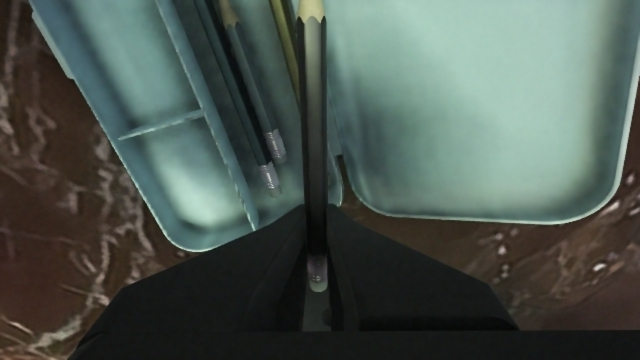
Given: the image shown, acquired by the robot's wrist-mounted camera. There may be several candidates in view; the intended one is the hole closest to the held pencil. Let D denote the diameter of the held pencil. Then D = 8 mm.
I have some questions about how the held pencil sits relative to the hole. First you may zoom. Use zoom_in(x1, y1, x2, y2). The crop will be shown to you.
zoom_in(240, 210, 390, 360)
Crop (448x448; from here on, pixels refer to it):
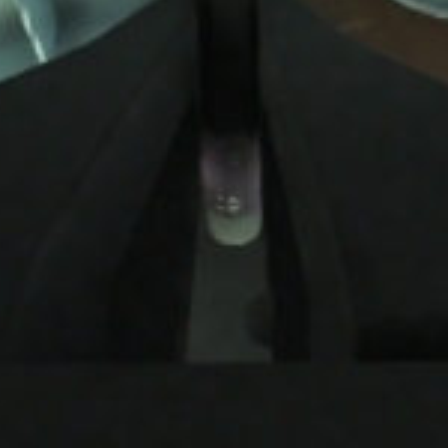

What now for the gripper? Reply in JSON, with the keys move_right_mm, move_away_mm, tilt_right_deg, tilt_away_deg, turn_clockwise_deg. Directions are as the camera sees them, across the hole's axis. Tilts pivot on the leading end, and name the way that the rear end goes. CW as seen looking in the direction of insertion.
{"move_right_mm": 2.2, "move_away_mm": 2.1, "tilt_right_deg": -11, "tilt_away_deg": 3, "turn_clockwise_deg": 0}

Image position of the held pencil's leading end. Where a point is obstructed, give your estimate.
(235, 228)

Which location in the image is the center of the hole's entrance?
(278, 315)

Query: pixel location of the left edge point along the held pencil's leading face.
(208, 233)

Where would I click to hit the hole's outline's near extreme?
(287, 345)

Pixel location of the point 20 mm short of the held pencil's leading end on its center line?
(231, 106)

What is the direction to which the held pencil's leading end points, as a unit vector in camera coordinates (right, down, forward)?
[0.02, 0.89, 0.45]

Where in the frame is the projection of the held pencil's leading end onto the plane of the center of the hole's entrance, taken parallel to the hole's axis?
(266, 332)

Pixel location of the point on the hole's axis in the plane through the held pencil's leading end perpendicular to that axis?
(247, 212)

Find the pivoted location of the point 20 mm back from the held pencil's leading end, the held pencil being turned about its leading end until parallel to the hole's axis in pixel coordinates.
(198, 108)
